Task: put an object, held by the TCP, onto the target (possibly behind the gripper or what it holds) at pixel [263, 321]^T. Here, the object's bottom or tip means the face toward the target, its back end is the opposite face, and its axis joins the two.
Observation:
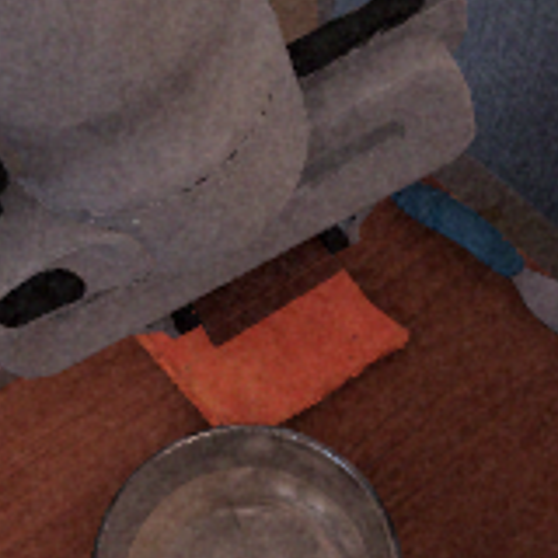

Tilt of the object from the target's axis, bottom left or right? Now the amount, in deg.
right, 15°
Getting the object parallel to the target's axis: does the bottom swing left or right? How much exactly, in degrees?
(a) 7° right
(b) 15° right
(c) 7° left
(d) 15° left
d
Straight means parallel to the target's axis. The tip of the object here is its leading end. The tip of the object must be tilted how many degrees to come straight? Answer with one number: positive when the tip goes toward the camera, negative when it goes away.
+5°
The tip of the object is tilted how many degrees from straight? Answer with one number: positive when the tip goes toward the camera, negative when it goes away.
-5°
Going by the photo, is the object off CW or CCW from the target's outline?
It's off 12° CW.
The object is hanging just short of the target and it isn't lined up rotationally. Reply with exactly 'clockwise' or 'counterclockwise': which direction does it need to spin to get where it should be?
counterclockwise
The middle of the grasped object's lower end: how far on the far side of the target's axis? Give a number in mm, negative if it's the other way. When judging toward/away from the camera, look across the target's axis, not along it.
-2
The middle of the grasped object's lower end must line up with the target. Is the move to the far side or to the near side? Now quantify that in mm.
far side, 2 mm
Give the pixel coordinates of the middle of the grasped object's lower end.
(261, 282)
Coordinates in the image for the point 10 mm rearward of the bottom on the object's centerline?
(255, 272)
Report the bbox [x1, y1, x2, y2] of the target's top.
[118, 204, 414, 459]
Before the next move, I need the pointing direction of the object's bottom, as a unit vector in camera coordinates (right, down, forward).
[0.34, 0.41, 0.85]
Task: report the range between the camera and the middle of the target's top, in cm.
43.0 cm
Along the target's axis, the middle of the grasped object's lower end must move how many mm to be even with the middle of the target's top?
Can't tell exactly at this size: probably 27 to 71 mm. A closer look would settle it.
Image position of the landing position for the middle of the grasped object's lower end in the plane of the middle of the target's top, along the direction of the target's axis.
(263, 325)
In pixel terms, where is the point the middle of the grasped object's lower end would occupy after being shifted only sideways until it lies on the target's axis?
(262, 278)
